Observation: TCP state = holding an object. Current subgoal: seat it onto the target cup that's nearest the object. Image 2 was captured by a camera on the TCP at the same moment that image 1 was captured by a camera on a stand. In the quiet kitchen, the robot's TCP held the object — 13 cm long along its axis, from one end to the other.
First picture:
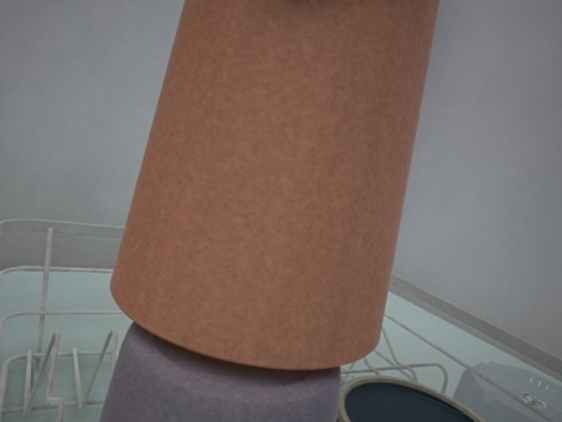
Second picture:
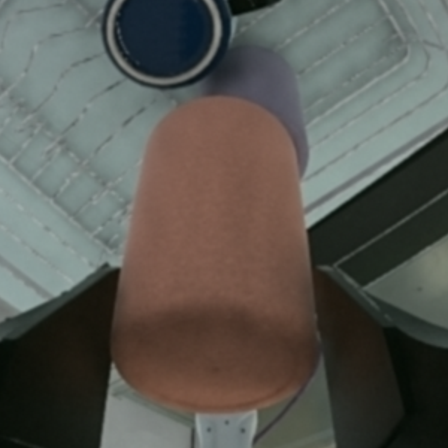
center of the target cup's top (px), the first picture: (238, 336)
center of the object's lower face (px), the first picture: (249, 297)
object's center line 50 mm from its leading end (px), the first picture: (282, 148)
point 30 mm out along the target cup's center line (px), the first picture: (260, 235)
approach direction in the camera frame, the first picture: [-0.21, 0.97, 0.14]
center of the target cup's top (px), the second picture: (257, 161)
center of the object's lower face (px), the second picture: (219, 169)
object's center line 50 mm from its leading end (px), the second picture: (217, 220)
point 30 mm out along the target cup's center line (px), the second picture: (260, 188)
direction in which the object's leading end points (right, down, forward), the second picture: [-0.01, -0.60, 0.80]
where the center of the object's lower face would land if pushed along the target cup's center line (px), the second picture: (219, 166)
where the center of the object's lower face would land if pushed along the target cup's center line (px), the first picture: (246, 309)
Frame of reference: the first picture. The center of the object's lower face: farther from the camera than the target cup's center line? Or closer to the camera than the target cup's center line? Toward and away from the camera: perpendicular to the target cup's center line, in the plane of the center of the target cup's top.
farther
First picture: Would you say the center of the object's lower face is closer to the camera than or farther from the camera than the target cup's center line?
farther
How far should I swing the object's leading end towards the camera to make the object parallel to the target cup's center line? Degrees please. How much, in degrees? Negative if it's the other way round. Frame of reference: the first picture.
0.7
